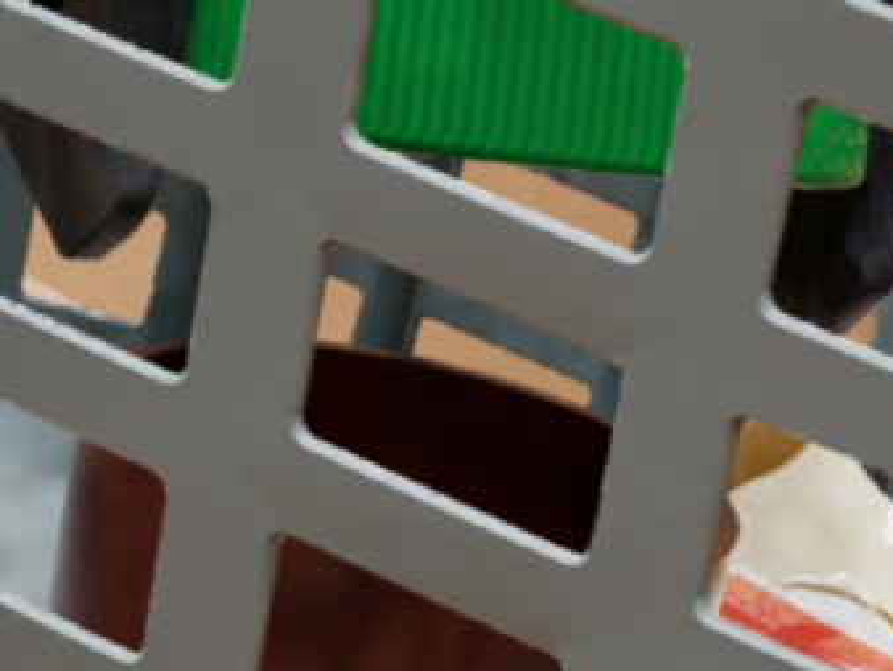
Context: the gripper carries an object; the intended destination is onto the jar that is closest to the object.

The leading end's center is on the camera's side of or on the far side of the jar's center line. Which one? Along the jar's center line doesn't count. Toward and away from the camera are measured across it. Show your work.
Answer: Leading end at (473, 141), jar at (416, 452)
Gap along the axis ≈ 27.4 mm
Pushed straight on, it lands at (407, 435)
Its miss has a component of 14.6 px away from the camera
Scale that way ≈ 3.62 px/mm
Offset = 14.6 / 3.62 = 4.0 mm
So: Far side
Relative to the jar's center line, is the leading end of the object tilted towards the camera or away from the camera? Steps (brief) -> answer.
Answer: If it were straight, the object would be seen about 75° from end-on
It's seen about 87° from end-on
Its back end leans 87 - 75 = 12° away from the camera, so its leading end points towards the camera
So: Towards
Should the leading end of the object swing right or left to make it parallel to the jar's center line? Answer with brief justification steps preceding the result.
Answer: Leading end at (473, 141)
10 mm back along its center line: (485, 26)
If it were straight, that would be at (498, 31)
The difference has a component of 13.8 px left
At about 11.69 px/mm, that's 13.8 / 11.69 = 1.2 mm
Its back end leans asin(1.2 / 10) = 7° that way, so its leading end points right
So: Left
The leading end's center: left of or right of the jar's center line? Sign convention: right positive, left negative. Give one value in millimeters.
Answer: -1.1
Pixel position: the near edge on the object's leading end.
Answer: (458, 158)
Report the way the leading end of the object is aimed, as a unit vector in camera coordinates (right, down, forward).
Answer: [-0.11, 0.99, 0.13]
